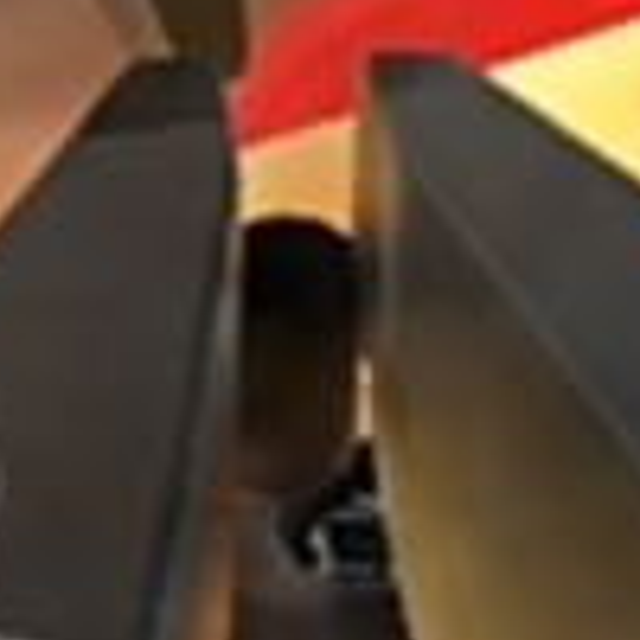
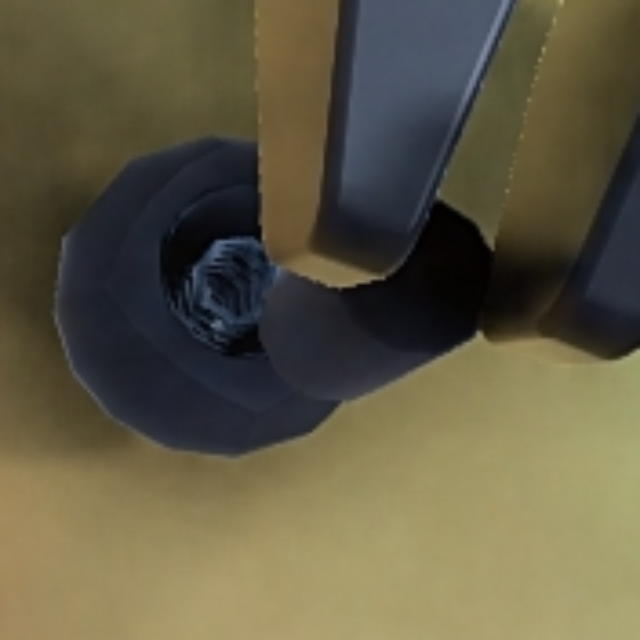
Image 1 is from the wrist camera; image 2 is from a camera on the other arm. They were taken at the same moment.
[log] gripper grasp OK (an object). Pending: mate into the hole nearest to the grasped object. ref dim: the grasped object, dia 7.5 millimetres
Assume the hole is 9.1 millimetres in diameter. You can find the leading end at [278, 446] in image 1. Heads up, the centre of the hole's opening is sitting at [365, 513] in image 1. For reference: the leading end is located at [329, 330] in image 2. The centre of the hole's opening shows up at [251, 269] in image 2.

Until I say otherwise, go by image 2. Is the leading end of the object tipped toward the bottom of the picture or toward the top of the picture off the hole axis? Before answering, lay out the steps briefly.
Leading end at [329, 330]
10 mm back along its center line: [398, 285]
If it were straight, that would be at [396, 292]
The difference has a component of 6.9 px toward the top of the picture
At about 20.88 px/mm, that's 6.9 / 20.88 = 0.3 mm
Its back end leans asin(0.3 / 10) = 2° that way, so its leading end points toward the bottom of the picture
Final answer: down
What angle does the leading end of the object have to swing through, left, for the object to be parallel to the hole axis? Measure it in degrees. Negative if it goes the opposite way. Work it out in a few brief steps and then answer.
Leading end at [329, 330]
10 mm back along its center line: [398, 285]
If it were straight, that would be at [396, 292]
The difference has a component of 2.7 px right
At about 21.35 px/mm, that's 2.7 / 21.35 = 0.1 mm
Its back end leans asin(0.1 / 10) = 1° that way, so its leading end points left
Final answer: -1
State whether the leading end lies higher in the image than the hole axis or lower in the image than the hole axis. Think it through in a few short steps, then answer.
Leading end at [329, 330], hole at [251, 269]
Gap along the axis ≈ 2.6 mm
Pushed straight in, it lands at [314, 339]
Its miss has a component of 69.7 px toward the bottom of the picture
Scale that way ≈ 18.6 px/mm
Offset = 69.7 / 18.6 = 3.7 mm
Final answer: lower
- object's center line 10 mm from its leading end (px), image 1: [285, 304]
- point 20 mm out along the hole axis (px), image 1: [389, 208]
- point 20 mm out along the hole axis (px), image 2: [377, 175]
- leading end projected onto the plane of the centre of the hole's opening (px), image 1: [276, 481]
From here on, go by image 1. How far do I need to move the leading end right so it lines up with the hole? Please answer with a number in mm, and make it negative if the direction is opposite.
4.5
